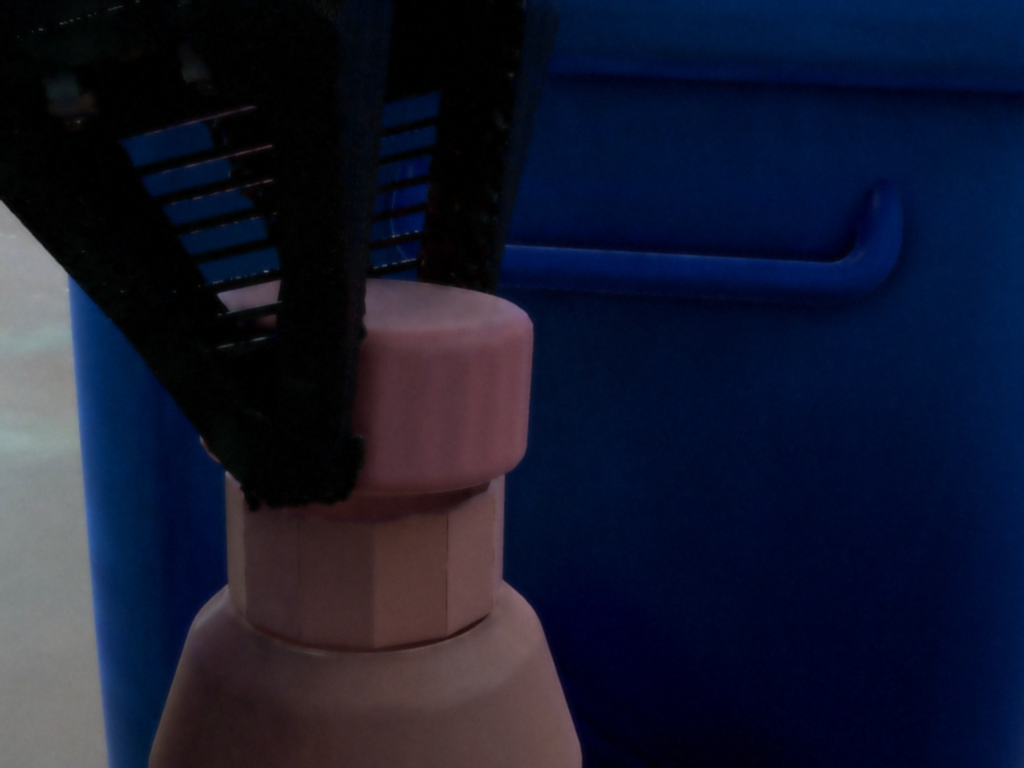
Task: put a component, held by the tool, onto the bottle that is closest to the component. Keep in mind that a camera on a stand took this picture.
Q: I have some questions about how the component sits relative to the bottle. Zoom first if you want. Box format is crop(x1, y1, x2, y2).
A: crop(30, 170, 580, 720)
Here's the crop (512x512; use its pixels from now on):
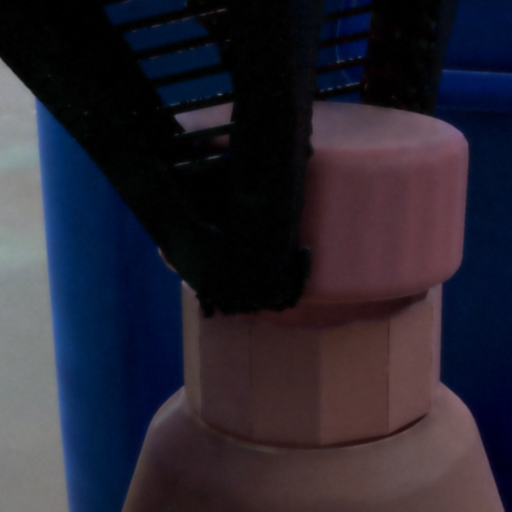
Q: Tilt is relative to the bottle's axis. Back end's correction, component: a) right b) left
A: b
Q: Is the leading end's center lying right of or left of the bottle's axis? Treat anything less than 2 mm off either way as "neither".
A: neither
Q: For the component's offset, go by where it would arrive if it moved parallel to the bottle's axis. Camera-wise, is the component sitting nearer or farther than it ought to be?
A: nearer
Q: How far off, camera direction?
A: 10 mm too close to the camera.
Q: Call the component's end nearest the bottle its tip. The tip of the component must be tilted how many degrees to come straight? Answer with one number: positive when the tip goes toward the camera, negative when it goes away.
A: -6°
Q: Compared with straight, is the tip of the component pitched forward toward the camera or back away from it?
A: The tip is pitched forward toward the camera.
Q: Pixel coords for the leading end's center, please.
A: (310, 265)
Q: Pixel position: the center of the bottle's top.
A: (312, 278)
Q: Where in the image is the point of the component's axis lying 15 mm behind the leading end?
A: (313, 182)
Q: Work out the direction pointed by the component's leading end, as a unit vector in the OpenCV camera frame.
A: [-0.06, 0.98, 0.21]
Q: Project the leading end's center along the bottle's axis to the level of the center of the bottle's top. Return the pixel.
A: (310, 299)
